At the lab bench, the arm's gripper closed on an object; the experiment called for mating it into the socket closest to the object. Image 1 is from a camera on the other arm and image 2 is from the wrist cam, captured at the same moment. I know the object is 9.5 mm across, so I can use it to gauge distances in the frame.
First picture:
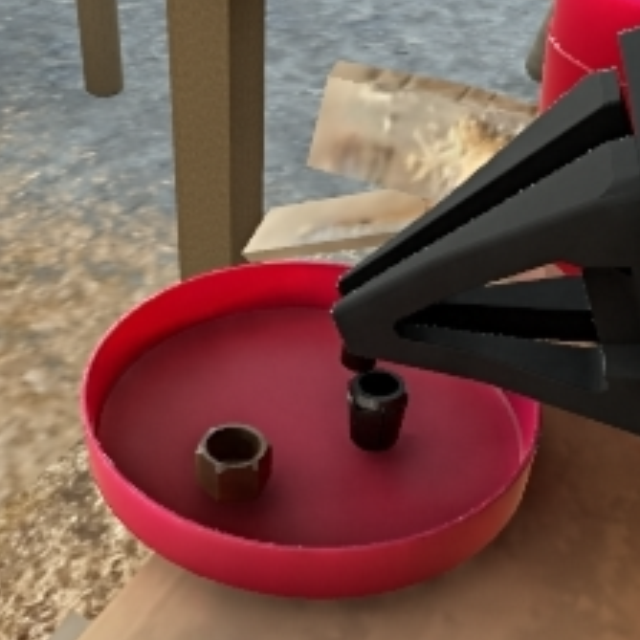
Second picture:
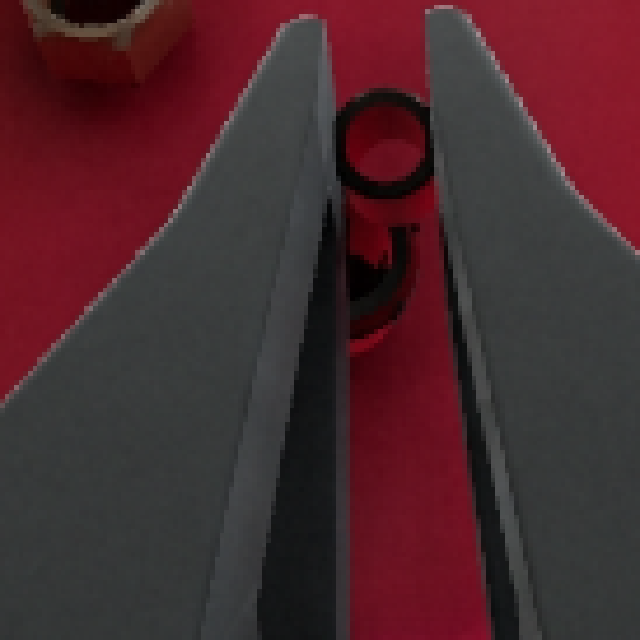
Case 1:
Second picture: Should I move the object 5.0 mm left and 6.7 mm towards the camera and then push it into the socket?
No. Tilt the object's rear end 4° right and 9° away from the camera, pivoting on its leading end. Then make that move, and slide it straight in.
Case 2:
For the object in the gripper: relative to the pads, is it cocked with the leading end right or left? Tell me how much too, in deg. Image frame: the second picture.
0°
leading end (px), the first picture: (357, 360)
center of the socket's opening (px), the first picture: (378, 384)
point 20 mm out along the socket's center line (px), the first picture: (385, 319)
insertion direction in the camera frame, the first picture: [0.00, 0.78, 0.62]
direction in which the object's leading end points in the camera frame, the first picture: [-0.13, 0.70, 0.70]
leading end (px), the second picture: (393, 174)
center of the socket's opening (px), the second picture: (336, 249)
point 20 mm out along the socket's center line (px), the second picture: (334, 180)
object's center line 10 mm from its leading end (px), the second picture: (388, 154)
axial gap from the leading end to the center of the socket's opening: 2.4 mm
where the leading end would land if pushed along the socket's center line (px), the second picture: (393, 183)
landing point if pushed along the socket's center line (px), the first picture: (357, 368)
